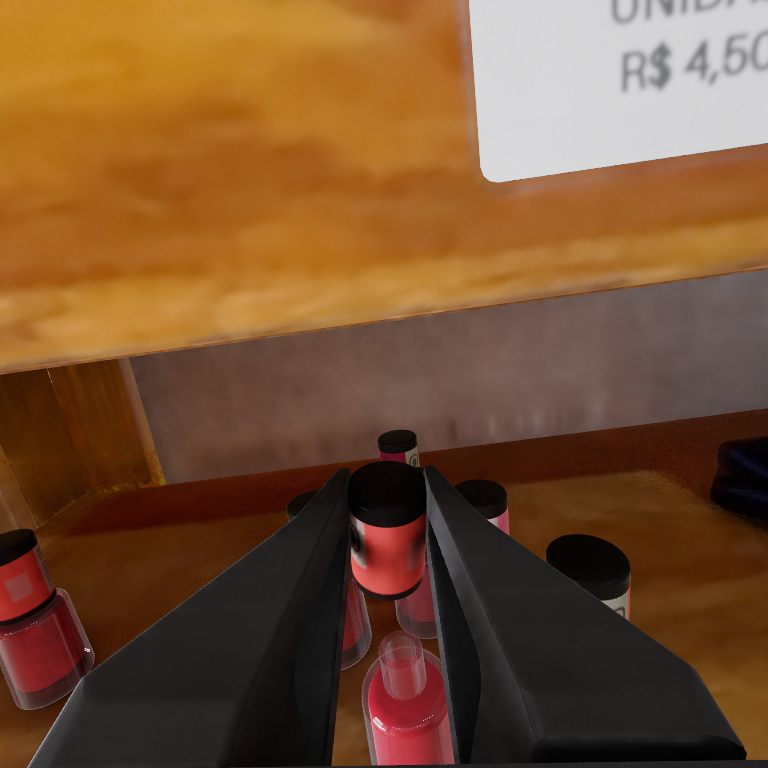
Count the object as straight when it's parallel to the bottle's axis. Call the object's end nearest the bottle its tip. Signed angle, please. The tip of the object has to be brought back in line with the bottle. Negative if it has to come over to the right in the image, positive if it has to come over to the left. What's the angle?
-6°
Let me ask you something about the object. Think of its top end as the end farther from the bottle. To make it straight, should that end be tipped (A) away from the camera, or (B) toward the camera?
A
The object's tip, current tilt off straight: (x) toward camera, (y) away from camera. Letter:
y
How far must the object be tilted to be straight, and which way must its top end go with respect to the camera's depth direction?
10 degrees, top end away from the camera
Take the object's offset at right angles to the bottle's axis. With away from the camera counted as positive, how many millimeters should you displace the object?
-7.6 mm
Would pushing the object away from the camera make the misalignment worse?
Yes
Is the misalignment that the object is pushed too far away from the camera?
Yes
